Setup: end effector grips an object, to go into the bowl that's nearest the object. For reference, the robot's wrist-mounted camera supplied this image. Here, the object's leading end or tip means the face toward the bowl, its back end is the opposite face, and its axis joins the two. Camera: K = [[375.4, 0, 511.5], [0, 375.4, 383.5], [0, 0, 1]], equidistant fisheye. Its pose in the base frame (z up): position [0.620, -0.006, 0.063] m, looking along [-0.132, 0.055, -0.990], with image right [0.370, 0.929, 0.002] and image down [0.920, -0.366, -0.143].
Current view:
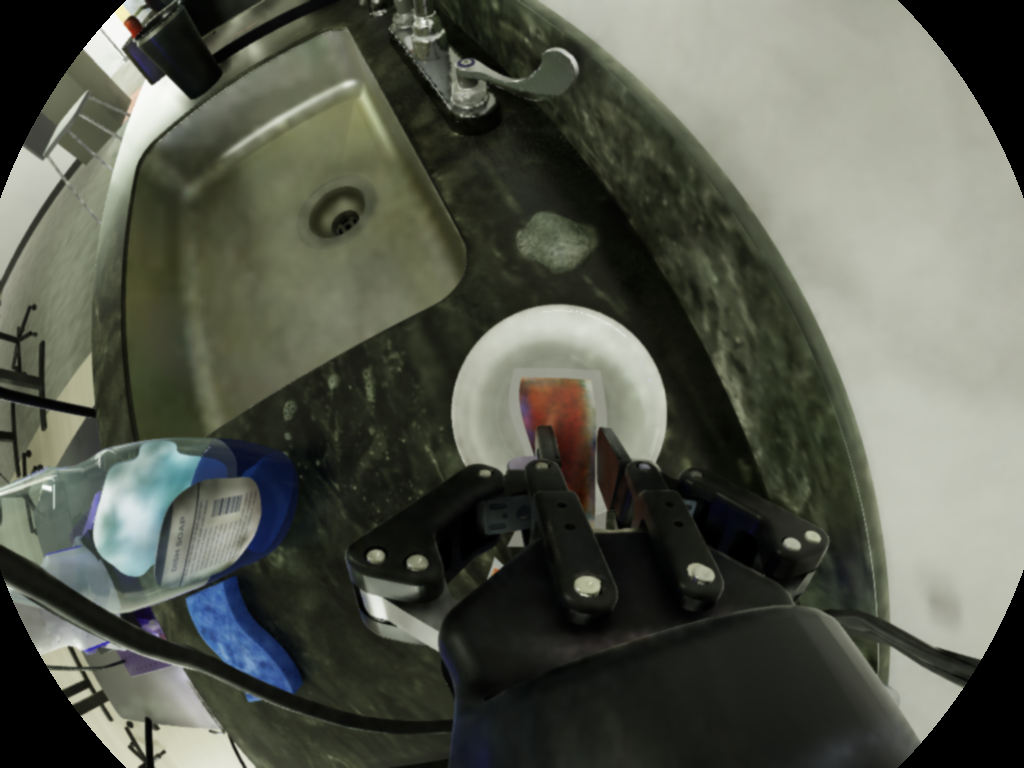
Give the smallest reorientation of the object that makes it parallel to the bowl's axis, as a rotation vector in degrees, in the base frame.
[8, 18, 0]
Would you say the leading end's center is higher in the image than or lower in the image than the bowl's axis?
Lower
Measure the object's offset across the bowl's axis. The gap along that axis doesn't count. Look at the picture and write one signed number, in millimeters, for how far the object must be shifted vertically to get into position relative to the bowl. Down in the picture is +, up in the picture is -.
-24.3 mm
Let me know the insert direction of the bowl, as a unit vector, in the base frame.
[0.00, 0.00, -1.00]
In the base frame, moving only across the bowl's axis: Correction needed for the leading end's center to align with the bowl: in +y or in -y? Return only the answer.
+y
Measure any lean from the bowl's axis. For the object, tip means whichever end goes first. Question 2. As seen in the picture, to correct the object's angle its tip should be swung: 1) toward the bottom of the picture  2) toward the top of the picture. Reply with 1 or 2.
2
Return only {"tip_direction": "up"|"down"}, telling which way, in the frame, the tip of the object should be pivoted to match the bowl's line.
{"tip_direction": "up"}
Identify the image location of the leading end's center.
(553, 460)
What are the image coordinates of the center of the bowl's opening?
(563, 410)
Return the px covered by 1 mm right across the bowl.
1.9
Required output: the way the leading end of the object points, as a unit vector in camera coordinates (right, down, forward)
[-0.02, 0.47, 0.88]
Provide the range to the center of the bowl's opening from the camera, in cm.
19.8 cm
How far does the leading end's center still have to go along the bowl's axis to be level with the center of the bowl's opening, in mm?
Hard to tell from nearly end-on: about 16 to 37 mm. A look from the side would help.
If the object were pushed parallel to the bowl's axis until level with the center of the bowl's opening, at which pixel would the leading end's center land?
(547, 457)
